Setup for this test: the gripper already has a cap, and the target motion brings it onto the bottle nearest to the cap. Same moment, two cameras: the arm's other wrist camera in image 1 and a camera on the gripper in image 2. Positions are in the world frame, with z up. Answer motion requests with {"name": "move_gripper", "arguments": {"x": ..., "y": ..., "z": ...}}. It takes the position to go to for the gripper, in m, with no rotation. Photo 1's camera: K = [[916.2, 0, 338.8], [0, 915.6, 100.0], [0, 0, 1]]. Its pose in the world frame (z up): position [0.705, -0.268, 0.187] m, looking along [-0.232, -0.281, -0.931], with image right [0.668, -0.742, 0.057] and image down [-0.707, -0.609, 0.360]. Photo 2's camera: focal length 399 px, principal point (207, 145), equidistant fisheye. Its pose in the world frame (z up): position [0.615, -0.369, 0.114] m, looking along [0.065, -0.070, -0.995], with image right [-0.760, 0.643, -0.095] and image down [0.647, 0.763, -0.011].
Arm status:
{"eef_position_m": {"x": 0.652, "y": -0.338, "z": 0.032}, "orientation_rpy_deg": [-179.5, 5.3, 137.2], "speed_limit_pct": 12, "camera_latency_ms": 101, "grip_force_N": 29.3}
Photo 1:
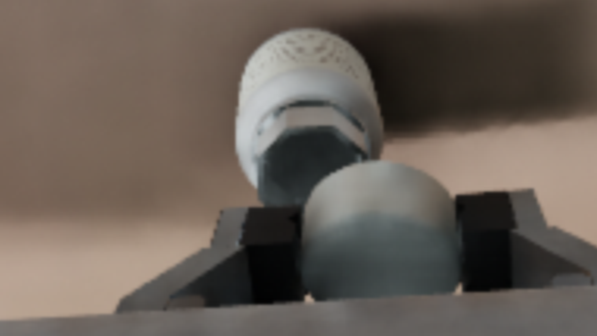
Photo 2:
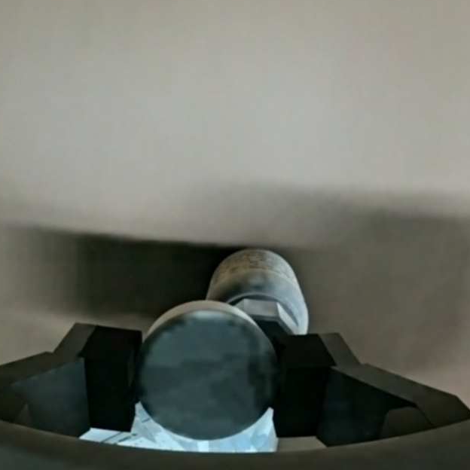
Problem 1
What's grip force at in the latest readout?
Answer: 29.3 N
